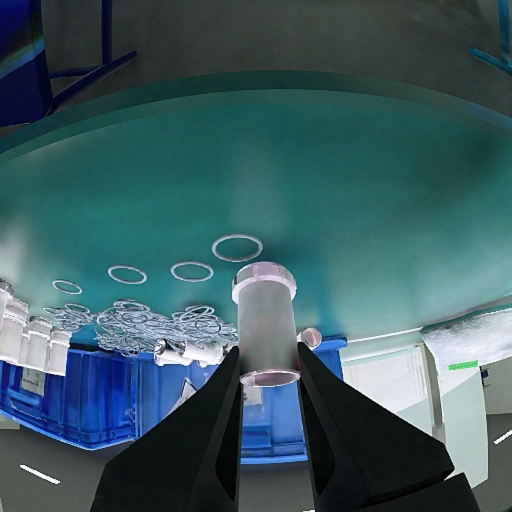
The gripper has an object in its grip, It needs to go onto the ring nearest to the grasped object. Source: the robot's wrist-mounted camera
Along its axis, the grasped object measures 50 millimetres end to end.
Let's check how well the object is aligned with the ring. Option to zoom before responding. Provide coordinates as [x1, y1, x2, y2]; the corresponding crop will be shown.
[190, 200, 440, 450]
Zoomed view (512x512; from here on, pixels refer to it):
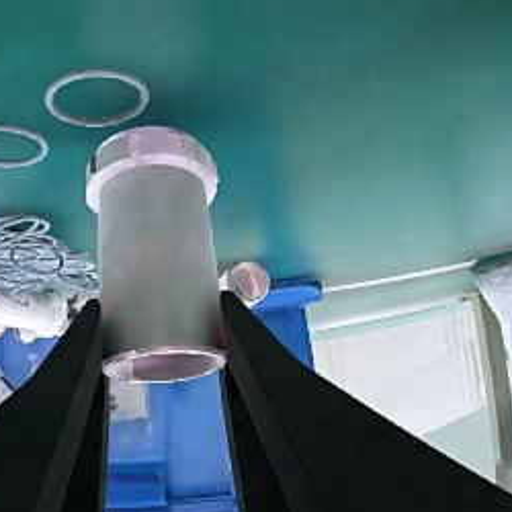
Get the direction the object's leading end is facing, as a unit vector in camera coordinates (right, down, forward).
[-0.04, -0.74, 0.67]
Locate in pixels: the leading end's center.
[149, 160]
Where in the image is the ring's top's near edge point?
[93, 72]
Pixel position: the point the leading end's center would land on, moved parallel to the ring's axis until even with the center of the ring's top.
[145, 121]
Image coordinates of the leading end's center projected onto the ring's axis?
[98, 143]
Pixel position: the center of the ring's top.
[96, 102]
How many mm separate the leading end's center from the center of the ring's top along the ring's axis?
11 mm
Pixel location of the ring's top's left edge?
[44, 105]
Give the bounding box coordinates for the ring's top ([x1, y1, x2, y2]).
[44, 72, 149, 127]
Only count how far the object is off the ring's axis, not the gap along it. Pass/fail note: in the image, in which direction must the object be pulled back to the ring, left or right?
Left
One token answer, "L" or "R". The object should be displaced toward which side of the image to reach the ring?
L
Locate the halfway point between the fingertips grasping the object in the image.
[161, 316]
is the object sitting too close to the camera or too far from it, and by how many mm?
too far from the camera, 11 mm
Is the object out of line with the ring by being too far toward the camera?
No
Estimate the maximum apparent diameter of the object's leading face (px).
111 px
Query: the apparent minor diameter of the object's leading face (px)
68 px
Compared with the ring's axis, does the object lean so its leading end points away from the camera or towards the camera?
away
